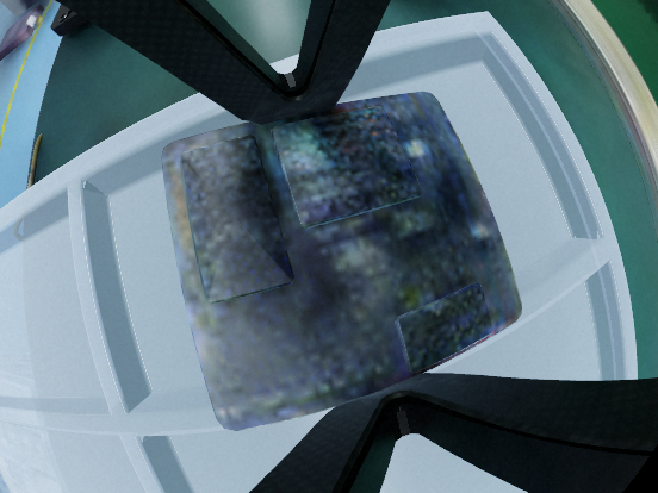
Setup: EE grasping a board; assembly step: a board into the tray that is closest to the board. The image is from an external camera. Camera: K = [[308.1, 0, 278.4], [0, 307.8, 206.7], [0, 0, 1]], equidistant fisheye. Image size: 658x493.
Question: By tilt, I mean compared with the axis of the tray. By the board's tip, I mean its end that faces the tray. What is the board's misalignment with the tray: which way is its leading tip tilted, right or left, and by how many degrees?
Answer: Left, 10 degrees
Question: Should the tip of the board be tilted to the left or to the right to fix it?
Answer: The tip should be tilted to the right.
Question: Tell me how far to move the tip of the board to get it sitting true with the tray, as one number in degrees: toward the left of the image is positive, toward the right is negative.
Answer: -10°
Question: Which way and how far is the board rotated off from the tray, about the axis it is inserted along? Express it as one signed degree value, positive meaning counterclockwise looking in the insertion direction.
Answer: -3°
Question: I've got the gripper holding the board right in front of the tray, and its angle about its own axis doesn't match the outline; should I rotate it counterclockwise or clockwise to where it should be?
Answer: Rotate it 3° counterclockwise.
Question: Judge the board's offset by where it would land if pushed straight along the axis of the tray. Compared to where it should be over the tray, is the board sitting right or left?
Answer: right
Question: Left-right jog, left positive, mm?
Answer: 1.7 mm
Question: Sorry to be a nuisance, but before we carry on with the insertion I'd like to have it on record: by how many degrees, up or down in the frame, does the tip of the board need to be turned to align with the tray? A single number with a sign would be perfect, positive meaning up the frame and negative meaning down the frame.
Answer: +5°
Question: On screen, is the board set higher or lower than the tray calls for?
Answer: lower
